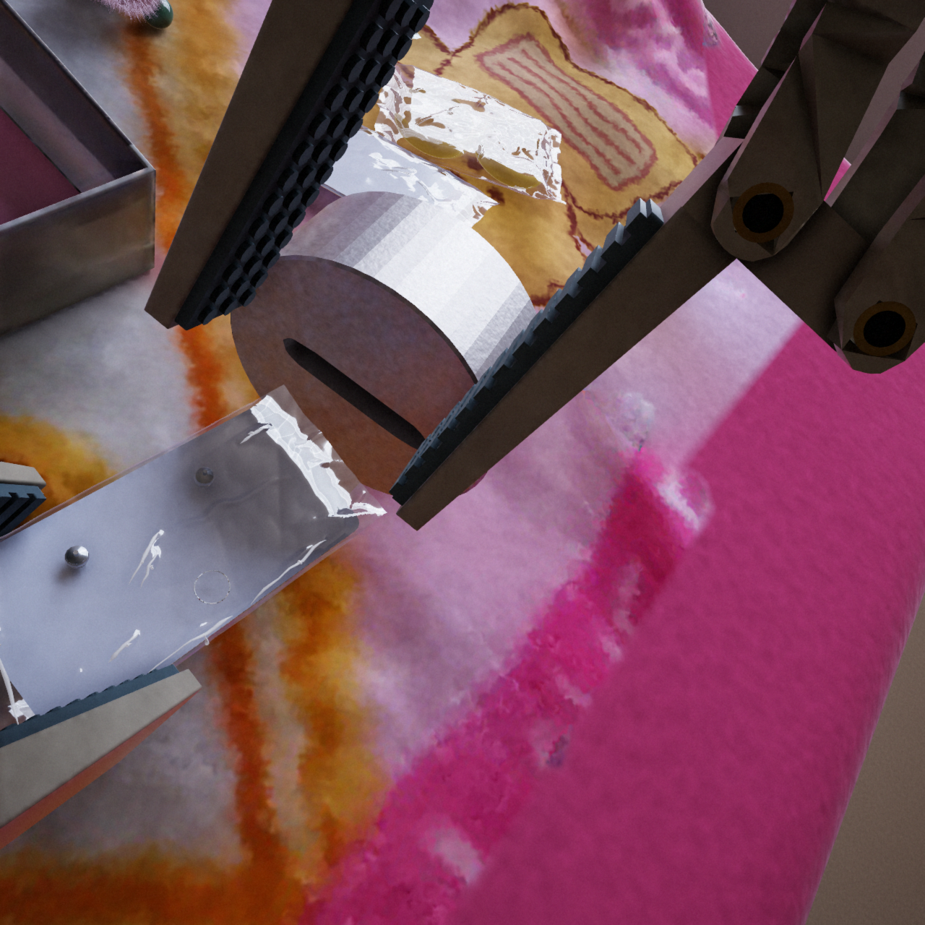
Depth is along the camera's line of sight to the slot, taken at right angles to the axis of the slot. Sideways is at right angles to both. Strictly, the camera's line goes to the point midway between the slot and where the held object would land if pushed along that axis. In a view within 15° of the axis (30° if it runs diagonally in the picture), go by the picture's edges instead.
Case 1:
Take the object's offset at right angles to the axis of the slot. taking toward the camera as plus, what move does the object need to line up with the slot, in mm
+10 mm
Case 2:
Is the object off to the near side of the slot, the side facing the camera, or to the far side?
far
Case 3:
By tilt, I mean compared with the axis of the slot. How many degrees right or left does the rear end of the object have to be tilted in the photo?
17° right.
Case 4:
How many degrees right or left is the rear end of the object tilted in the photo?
17° left.
